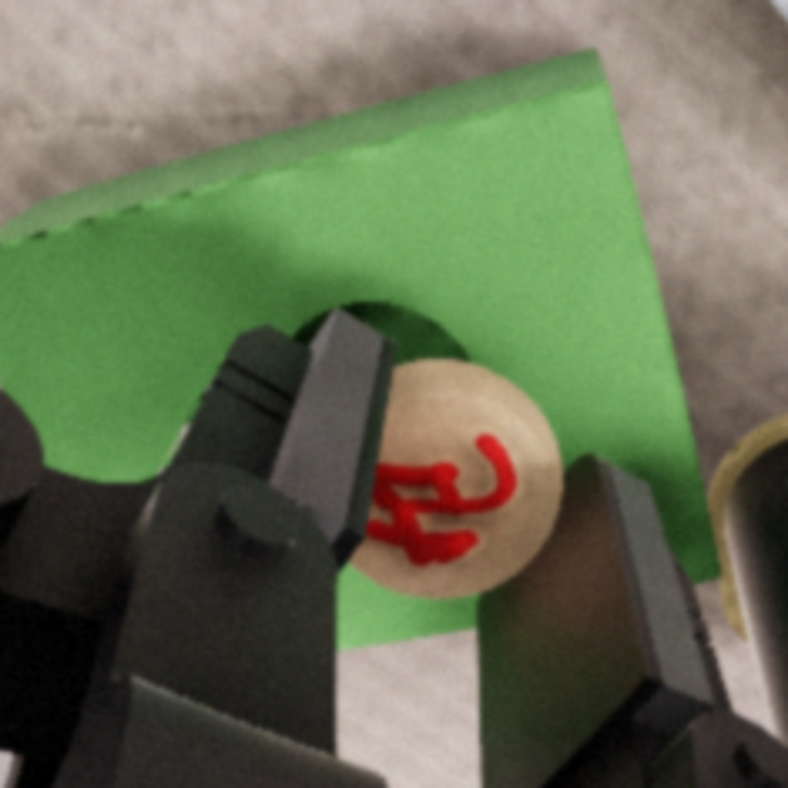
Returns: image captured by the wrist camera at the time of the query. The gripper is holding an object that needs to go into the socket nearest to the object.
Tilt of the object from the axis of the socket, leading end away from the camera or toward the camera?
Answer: away
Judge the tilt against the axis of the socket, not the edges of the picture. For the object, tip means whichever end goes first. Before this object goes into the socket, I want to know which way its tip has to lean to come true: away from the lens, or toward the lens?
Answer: Toward the lens
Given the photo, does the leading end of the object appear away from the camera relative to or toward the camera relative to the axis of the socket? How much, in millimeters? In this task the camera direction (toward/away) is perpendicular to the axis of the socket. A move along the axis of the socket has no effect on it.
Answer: toward, 4.3 mm
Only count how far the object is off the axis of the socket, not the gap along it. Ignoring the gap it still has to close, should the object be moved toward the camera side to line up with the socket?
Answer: No
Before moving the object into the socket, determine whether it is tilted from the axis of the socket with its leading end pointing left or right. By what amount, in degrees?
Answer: left, 5.2°
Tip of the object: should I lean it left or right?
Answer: Right.
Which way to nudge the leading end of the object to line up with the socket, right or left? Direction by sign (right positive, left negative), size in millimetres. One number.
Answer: -8.4
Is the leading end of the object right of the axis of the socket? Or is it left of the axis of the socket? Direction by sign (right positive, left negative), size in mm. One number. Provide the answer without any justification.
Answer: 8.4
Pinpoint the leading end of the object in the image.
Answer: (438, 458)
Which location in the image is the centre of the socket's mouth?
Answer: (377, 400)
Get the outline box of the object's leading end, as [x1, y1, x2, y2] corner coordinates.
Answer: [326, 354, 550, 554]
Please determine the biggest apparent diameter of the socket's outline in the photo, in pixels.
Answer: 210 px
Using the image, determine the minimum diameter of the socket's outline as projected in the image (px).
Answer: 185 px
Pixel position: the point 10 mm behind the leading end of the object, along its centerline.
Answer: (439, 503)
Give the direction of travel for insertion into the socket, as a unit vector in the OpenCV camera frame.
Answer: [0.07, -0.25, 0.97]
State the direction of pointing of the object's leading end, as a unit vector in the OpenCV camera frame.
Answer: [-0.03, -0.20, 0.98]
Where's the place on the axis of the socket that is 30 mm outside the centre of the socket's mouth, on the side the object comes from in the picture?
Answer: (332, 531)
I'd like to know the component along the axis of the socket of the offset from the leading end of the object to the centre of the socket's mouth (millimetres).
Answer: 18.0 mm
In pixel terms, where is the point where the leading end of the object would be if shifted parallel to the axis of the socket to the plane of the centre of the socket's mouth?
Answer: (452, 387)
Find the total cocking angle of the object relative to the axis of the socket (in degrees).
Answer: 6.7°
